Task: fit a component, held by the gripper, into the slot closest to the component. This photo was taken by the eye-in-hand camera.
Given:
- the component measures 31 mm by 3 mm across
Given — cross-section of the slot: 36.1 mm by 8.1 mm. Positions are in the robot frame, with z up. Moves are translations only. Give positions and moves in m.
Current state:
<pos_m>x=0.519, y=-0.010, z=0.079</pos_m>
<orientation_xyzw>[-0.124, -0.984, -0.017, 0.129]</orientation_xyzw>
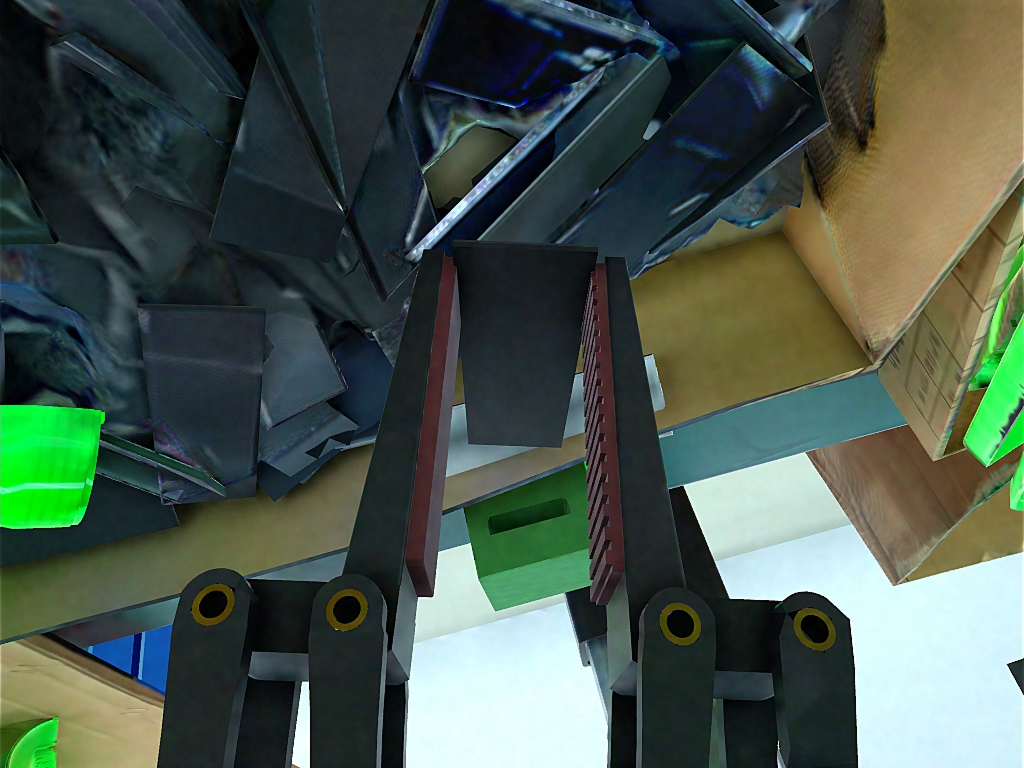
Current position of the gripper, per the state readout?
x=0.519, y=-0.010, z=0.079
